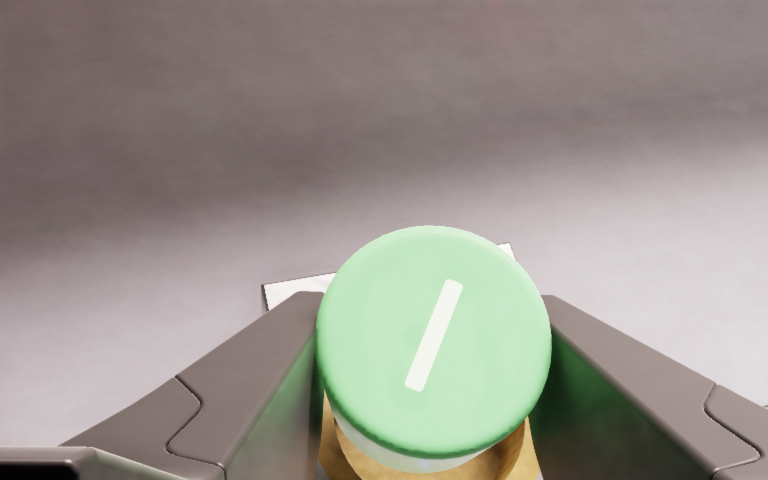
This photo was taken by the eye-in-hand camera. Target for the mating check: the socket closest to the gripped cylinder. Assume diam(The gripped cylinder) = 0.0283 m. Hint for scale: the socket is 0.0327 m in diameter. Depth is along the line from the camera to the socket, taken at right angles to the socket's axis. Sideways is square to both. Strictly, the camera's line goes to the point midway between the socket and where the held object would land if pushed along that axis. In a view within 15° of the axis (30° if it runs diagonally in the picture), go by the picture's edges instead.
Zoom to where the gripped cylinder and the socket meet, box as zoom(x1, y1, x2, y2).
zoom(100, 10, 570, 480)
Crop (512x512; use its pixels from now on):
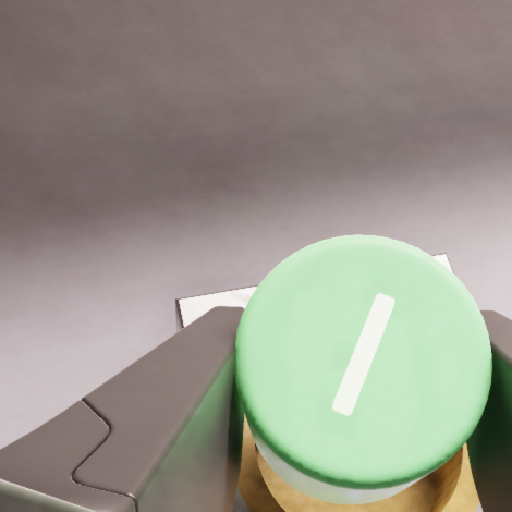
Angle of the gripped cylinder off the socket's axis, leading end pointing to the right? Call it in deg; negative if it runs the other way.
0
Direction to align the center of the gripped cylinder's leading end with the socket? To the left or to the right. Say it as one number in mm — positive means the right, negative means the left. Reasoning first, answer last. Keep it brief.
Leading end at (348, 399), socket at (359, 437)
Gap along the axis ≈ 15.4 mm
Pushed straight in, it lands at (332, 434)
Its miss has a component of 25.7 px to the left
Scale that way ≈ 6.51 px/mm
Offset = 25.7 / 6.51 = 3.9 mm
Answer: 3.9
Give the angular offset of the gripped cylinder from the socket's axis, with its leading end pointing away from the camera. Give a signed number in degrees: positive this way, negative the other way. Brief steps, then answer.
If it were straight, the gripped cylinder would be seen about 23° from end-on
It's seen about 11° from end-on
Its tail end leans 23 - 11 = 12° nearer to the camera, so its leading end points further from the camera
Answer: 12
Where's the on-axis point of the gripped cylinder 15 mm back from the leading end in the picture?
(355, 377)
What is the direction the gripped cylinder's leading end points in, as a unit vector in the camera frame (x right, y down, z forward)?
[-0.02, 0.34, 0.94]
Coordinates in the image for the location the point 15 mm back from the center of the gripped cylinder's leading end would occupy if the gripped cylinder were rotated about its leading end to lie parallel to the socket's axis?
(367, 356)
